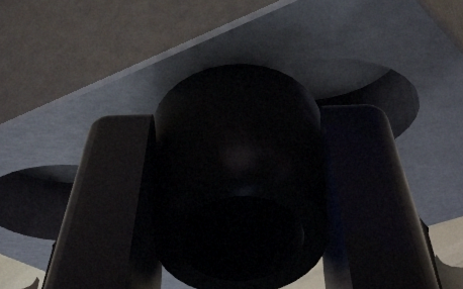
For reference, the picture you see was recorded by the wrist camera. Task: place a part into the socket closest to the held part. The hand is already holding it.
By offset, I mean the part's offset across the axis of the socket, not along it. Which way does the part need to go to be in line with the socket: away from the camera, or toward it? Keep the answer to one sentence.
It needs to go away from the camera.
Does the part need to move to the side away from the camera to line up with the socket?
Yes
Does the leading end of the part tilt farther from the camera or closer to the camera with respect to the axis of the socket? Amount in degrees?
19° farther
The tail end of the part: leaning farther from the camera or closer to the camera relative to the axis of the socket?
Closer
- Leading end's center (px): [236, 130]
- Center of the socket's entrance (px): [315, 116]
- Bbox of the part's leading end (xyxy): [151, 63, 321, 190]
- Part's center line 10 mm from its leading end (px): [239, 191]
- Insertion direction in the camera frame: [-0.04, -0.82, 0.57]
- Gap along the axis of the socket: 3.6 mm
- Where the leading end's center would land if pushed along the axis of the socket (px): [235, 104]
